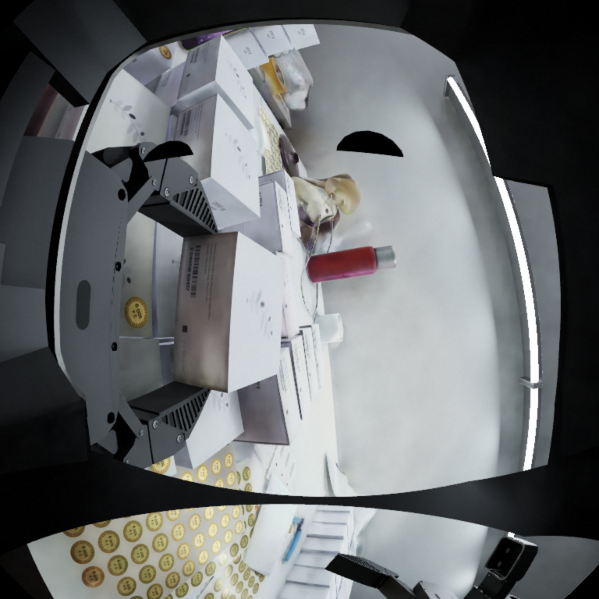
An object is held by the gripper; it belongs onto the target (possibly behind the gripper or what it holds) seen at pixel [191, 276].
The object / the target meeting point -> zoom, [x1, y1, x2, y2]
[30, 180, 360, 510]
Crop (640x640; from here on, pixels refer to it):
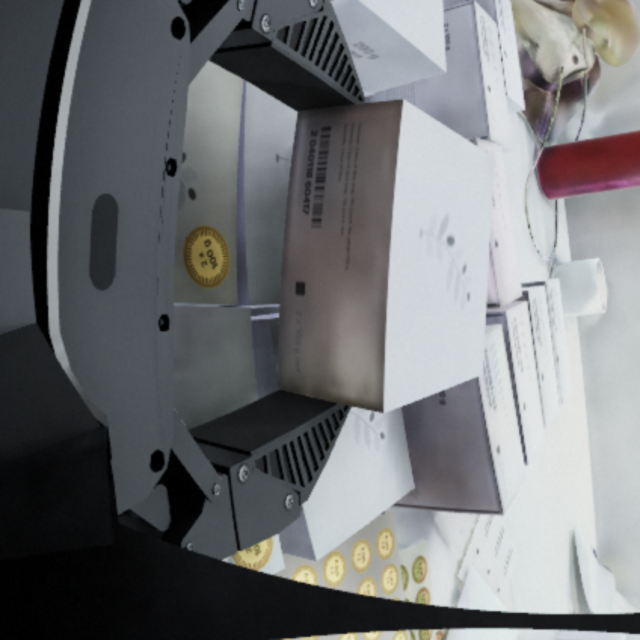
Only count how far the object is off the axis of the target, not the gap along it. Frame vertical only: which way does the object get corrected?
Toward the top
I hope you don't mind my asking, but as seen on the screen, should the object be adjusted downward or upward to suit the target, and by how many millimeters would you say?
Upward, 32.8 mm
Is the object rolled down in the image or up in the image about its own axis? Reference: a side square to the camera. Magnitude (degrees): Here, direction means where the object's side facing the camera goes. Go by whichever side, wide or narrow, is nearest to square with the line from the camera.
Up, 1°
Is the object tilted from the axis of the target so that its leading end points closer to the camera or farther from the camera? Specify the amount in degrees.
Farther, 2°
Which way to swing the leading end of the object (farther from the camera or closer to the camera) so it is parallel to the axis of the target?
Closer
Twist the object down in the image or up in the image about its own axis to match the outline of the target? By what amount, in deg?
Down, 1°
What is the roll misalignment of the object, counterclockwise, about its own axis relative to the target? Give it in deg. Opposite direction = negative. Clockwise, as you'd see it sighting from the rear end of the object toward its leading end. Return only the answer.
-1
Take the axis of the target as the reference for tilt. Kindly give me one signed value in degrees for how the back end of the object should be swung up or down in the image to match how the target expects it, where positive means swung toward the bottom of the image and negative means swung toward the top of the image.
-9°
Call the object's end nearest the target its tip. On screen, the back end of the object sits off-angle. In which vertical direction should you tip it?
Up
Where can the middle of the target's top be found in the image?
x=313, y=186
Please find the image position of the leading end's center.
x=351, y=256
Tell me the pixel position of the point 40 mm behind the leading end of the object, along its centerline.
x=433, y=260
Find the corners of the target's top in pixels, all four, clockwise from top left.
x=247, y=48, x=363, y=105, x=375, y=299, x=248, y=306
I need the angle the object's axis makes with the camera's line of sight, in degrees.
54°
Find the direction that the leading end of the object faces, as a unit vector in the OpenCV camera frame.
[-0.95, -0.02, 0.30]
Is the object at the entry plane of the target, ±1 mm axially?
No
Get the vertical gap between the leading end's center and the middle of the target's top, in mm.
15.7 mm
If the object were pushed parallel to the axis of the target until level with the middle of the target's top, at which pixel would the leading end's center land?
x=323, y=260
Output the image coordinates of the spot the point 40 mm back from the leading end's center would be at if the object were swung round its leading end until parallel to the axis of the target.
x=433, y=244
